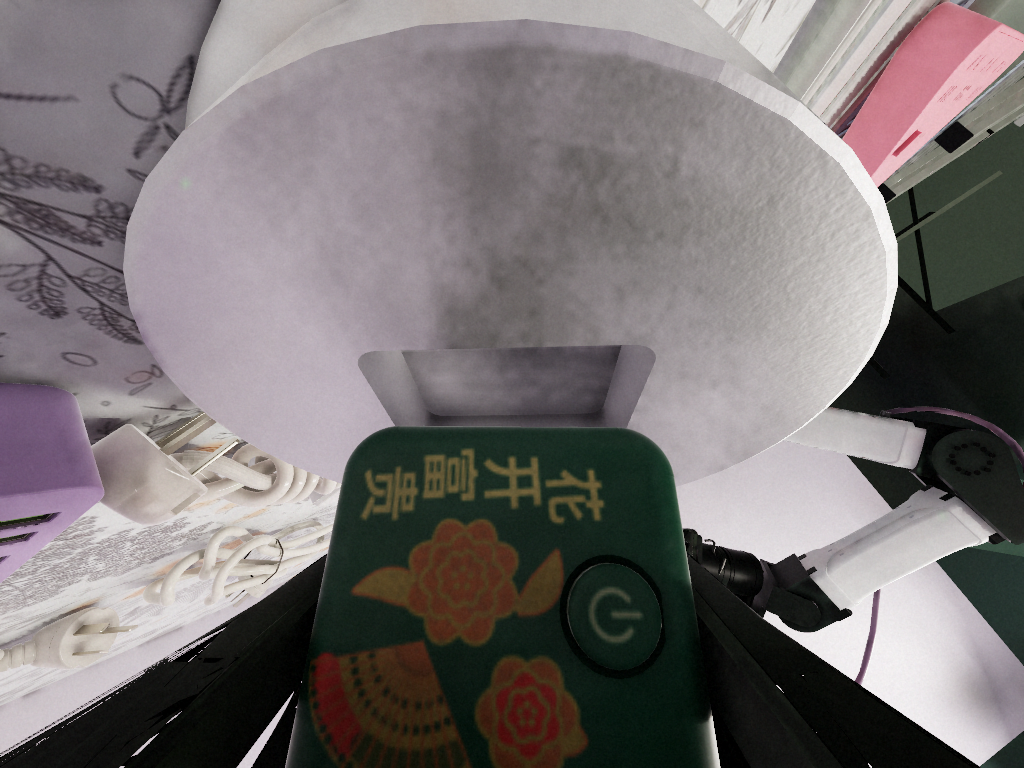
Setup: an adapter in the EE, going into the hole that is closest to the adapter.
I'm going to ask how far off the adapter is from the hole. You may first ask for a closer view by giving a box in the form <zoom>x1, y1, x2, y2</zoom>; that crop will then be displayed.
<zoom>210, 158, 820, 768</zoom>
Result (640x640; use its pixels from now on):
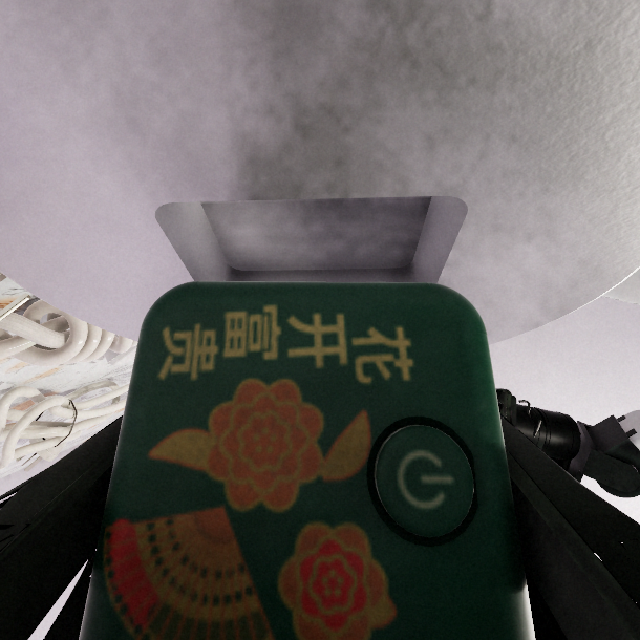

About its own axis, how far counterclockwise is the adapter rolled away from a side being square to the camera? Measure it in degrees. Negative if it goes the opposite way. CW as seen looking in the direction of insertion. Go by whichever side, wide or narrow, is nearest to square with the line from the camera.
2

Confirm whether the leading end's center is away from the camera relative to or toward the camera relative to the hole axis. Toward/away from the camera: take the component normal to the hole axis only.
Away

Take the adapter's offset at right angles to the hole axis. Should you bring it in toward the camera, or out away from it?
In toward the camera

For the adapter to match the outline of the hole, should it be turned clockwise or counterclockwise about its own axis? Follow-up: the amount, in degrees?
Counterclockwise, 1 degree

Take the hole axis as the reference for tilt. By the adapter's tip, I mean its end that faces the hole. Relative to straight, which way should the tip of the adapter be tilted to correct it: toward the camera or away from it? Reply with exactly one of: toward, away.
away

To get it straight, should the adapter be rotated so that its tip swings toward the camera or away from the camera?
Away from the camera

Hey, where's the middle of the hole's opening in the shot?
(315,278)

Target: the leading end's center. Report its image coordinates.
(316,314)

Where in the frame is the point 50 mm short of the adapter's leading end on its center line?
(312,591)

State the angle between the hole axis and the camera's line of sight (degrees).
61 degrees

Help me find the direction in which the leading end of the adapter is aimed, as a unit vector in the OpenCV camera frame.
[0.02, -0.91, 0.42]

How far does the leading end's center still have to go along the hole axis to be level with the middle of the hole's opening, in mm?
8.7 mm
